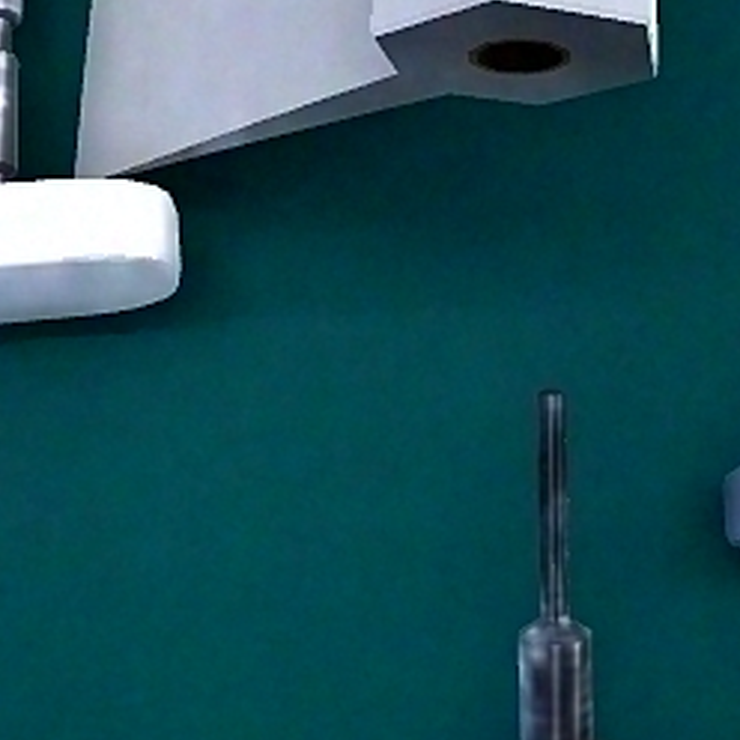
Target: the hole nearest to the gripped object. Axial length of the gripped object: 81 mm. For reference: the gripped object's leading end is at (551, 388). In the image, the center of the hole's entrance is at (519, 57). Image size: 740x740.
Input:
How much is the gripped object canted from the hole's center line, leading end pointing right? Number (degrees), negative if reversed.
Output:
-1
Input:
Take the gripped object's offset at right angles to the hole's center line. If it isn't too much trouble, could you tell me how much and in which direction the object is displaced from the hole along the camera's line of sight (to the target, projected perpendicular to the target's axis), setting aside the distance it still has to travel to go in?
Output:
3 mm away from the camera
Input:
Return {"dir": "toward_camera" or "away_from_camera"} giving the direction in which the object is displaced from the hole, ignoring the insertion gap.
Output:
{"dir": "away_from_camera"}
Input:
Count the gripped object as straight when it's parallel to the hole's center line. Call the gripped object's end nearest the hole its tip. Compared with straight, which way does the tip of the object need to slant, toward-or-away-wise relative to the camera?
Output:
Away from the camera
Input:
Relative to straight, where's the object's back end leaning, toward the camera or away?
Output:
It's leaning away from the camera.
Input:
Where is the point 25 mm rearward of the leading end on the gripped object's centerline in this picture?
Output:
(556, 706)
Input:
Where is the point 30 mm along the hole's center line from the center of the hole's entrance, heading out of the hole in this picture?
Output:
(516, 449)
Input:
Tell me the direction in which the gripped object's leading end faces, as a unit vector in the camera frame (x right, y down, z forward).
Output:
[-0.01, -1.00, -0.10]
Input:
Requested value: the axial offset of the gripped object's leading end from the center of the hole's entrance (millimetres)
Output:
25 mm
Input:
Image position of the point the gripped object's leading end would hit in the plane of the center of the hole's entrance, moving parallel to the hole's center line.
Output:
(552, 70)
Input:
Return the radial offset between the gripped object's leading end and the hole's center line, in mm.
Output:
4 mm
